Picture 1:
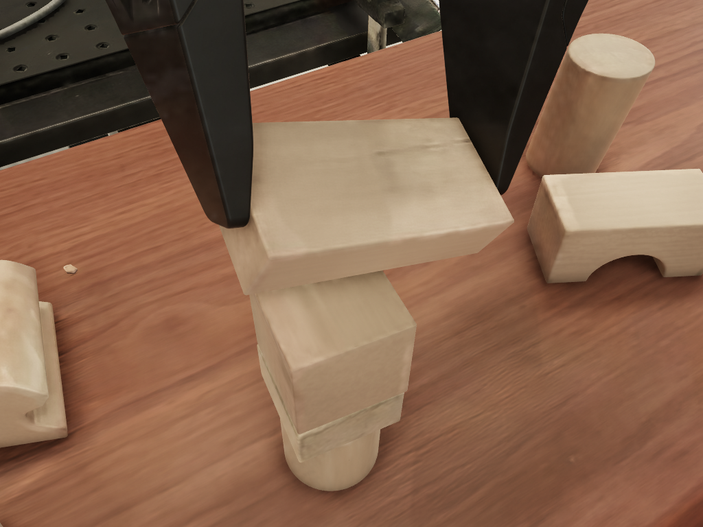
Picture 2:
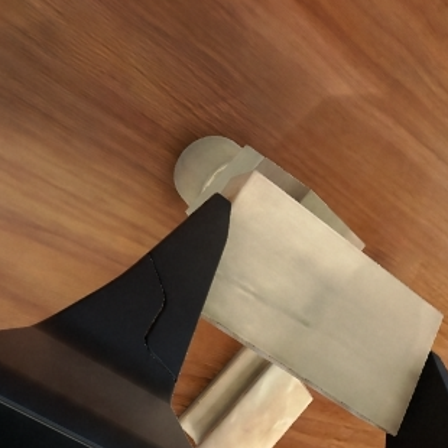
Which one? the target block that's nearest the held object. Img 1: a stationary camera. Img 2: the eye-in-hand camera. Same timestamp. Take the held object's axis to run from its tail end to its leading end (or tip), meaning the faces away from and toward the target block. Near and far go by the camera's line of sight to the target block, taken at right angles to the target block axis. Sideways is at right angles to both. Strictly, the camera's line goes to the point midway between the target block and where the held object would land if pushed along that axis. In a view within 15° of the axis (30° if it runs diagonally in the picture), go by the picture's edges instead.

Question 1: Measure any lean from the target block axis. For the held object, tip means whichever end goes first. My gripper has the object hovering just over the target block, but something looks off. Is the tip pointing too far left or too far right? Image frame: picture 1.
Too far left.
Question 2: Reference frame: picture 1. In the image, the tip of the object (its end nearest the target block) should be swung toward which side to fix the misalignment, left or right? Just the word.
right
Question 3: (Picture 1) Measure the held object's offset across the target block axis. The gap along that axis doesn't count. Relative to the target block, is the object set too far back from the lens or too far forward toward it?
Too far back from the lens, 10.5 mm.
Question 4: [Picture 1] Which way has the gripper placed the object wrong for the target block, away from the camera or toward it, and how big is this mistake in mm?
Away from the camera, 10.5 mm.
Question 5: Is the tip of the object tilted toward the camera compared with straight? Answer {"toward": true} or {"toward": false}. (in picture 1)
{"toward": false}
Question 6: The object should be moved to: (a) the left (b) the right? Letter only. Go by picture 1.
a
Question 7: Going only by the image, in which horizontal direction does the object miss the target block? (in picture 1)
Rightward
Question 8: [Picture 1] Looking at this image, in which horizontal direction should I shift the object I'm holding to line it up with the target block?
To the left.
